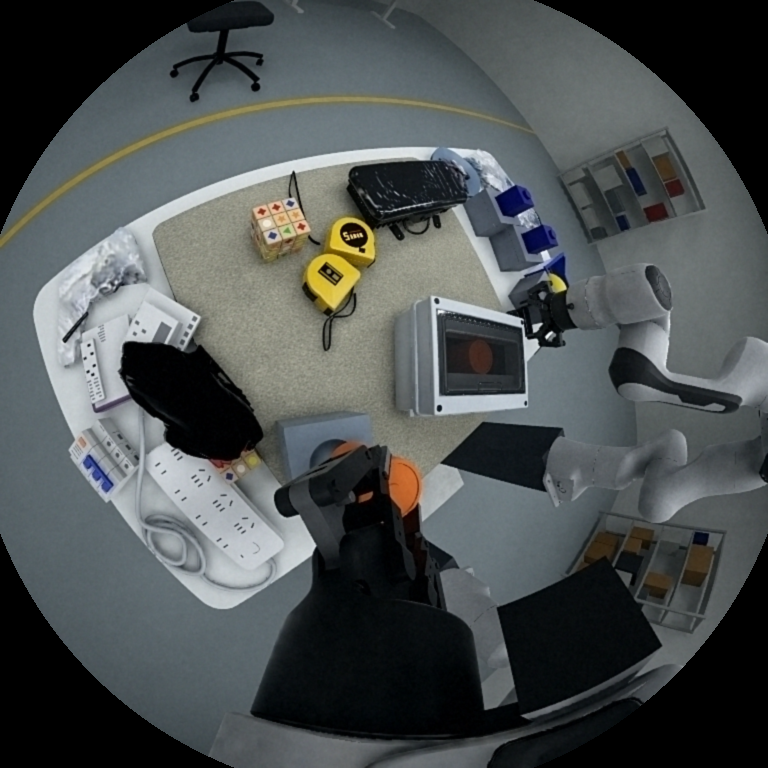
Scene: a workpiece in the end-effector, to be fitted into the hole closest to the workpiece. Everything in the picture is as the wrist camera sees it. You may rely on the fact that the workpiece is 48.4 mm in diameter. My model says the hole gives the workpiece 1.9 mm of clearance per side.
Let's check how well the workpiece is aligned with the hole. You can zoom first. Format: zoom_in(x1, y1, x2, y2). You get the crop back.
zoom_in(290, 410, 430, 550)
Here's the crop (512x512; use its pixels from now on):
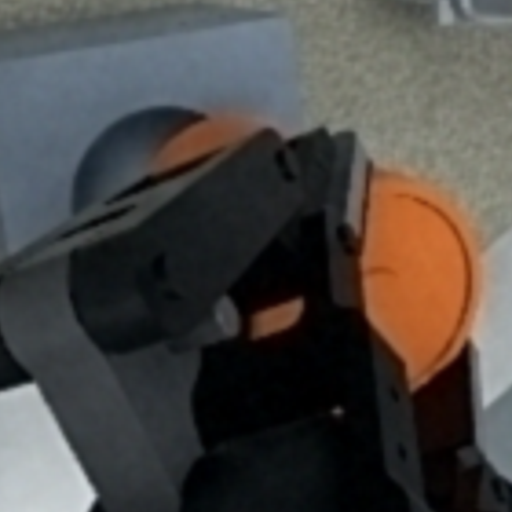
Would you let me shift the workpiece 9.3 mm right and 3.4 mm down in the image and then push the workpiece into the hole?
No. That move goes the wrong way. Move the workpiece 9.3 mm left and 3.4 mm down in the image. Then slide it straight in.
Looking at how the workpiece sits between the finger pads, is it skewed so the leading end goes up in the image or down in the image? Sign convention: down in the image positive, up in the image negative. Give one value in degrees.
0.0
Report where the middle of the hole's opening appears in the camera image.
[163, 199]
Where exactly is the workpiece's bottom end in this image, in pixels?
[229, 206]
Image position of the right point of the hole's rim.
[251, 191]
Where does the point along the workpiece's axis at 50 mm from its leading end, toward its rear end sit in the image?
[309, 258]
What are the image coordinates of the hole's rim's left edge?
[71, 206]
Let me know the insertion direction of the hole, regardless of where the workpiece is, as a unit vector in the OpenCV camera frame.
[-0.46, 0.04, 0.89]
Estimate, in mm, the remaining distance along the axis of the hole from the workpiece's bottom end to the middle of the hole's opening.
Can't tell exactly at this size: probably 12 to 43 mm. A closer look would help.
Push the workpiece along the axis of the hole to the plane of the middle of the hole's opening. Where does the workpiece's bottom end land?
[194, 184]
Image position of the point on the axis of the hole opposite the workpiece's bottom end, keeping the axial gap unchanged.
[195, 222]
